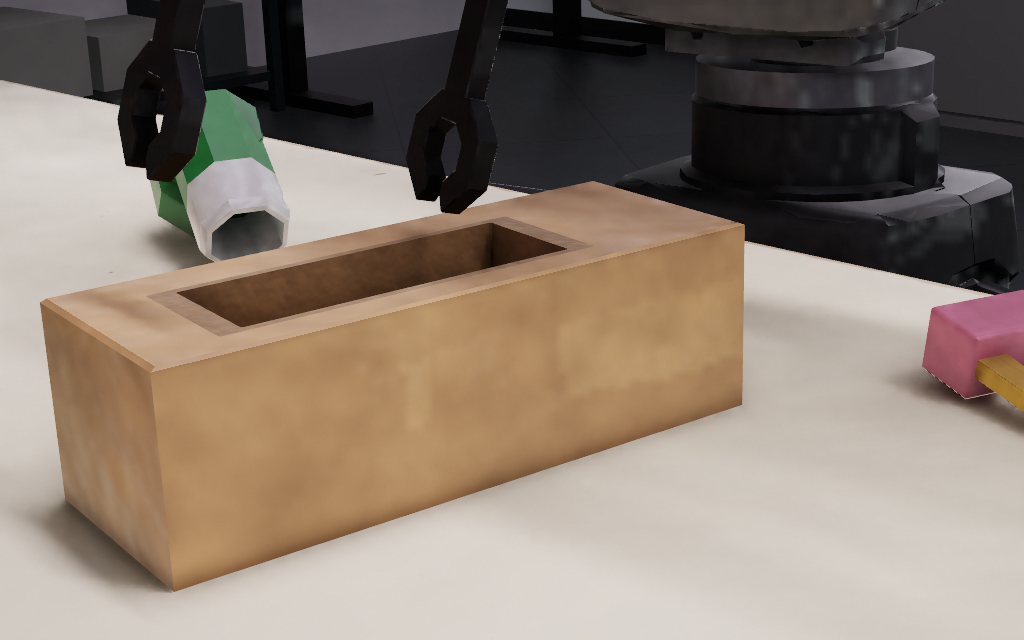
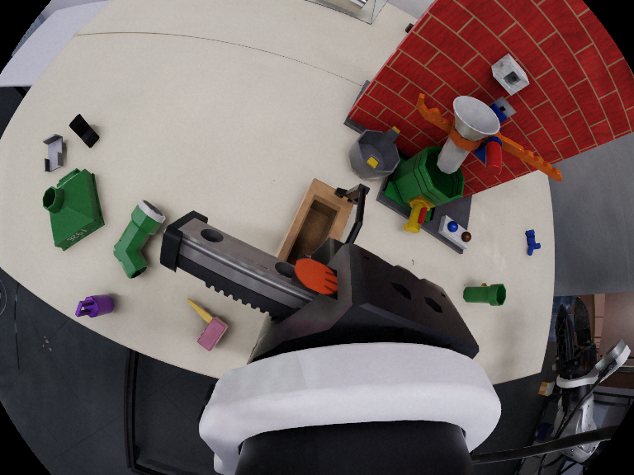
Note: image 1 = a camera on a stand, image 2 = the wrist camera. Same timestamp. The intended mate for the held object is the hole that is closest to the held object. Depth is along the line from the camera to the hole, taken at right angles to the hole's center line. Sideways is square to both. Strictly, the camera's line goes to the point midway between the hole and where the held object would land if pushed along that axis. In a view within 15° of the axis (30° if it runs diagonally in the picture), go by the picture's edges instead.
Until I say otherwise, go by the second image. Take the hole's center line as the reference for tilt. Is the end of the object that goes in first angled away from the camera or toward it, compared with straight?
away
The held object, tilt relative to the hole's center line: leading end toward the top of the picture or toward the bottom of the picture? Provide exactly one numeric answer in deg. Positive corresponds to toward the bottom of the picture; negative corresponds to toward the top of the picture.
-5
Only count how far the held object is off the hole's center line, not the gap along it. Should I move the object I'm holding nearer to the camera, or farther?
I should move it nearer.
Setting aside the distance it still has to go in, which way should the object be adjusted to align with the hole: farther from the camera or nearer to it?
Nearer
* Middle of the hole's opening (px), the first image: (377, 270)
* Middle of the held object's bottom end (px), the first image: (302, 191)
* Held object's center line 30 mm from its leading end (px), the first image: (339, 19)
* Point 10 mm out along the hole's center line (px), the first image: (374, 214)
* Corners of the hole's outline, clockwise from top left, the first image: (175, 292), (490, 222), (568, 249), (241, 327)
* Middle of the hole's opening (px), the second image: (312, 237)
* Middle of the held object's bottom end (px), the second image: (329, 229)
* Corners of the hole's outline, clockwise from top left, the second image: (314, 198), (337, 211), (309, 277), (283, 266)
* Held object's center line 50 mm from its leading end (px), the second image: (341, 231)
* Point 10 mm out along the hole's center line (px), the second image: (315, 235)
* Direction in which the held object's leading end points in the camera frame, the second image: [-0.10, -0.06, 0.99]
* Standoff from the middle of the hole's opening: 14.1 mm
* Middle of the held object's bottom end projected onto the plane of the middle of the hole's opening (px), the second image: (324, 231)
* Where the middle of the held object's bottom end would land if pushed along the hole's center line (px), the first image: (307, 270)
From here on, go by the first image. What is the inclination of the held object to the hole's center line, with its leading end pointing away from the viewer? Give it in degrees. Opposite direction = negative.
-4
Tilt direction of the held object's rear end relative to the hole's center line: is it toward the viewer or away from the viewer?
Away
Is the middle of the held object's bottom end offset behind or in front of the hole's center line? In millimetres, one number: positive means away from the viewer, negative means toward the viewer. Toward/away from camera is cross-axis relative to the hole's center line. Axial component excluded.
2.5
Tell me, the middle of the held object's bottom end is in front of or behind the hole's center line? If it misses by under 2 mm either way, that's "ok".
Behind
